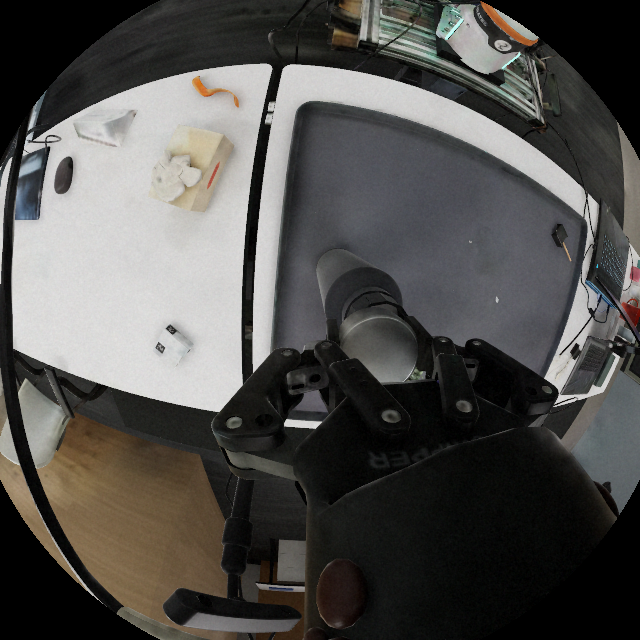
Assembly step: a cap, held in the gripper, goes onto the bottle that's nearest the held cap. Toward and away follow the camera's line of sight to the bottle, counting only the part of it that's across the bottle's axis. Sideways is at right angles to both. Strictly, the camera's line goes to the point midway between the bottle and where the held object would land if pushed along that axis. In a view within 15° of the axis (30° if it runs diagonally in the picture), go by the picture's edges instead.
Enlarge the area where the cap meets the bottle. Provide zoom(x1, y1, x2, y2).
zoom(300, 280, 440, 420)
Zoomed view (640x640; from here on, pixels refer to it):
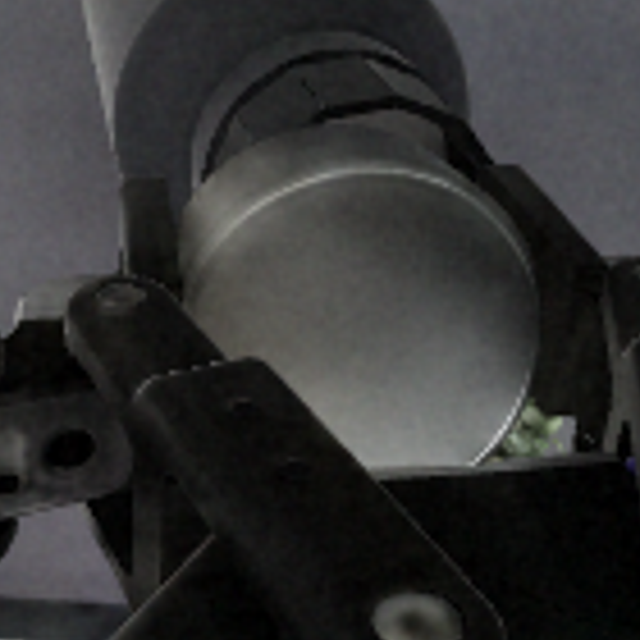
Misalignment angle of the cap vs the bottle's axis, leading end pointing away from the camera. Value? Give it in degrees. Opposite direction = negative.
9.4
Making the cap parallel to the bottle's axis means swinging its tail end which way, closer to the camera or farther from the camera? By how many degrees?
9.4° farther
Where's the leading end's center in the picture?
(330, 294)
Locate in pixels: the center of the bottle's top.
(374, 235)
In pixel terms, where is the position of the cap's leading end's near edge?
(241, 150)
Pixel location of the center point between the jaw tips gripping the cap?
(318, 222)
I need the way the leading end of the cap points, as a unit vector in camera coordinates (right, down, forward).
[0.03, -0.22, 0.97]
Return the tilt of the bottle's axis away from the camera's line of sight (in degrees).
29.0
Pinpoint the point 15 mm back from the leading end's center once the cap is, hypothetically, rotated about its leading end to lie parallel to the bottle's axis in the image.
(356, 344)
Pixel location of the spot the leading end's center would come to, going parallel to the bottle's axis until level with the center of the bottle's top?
(316, 268)
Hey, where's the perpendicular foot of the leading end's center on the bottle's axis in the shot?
(391, 259)
